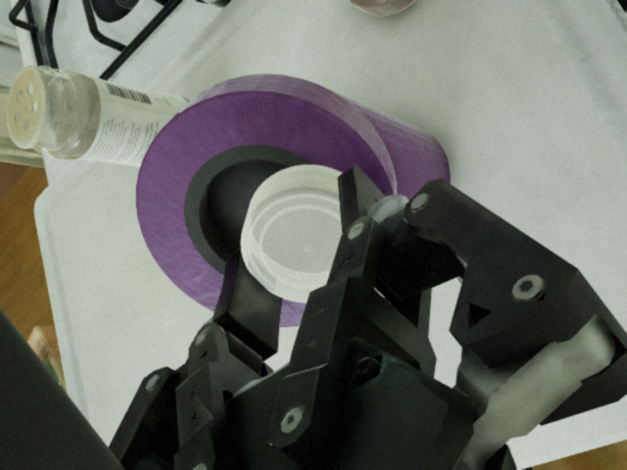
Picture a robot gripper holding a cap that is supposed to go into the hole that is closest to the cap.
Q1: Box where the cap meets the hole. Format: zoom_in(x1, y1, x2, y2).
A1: zoom_in(140, 80, 500, 440)
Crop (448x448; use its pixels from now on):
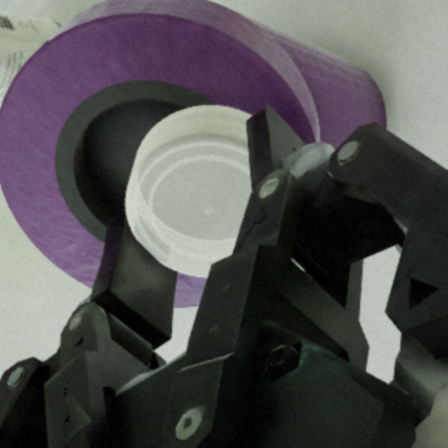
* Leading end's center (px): [212, 177]
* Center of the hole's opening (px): [153, 176]
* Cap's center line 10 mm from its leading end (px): [210, 195]
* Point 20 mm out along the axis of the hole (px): [139, 211]
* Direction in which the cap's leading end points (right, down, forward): [0.05, -0.50, 0.86]
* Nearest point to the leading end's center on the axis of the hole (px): [150, 185]
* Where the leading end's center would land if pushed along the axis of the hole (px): [214, 168]
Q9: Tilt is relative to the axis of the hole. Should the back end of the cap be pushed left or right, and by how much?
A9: Left, 4°
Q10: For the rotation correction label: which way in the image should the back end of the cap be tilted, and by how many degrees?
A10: Left, 4°
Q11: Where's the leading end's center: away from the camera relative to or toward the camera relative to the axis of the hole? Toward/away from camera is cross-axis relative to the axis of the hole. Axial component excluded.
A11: Toward
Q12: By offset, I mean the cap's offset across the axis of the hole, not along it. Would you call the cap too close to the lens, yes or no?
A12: Yes
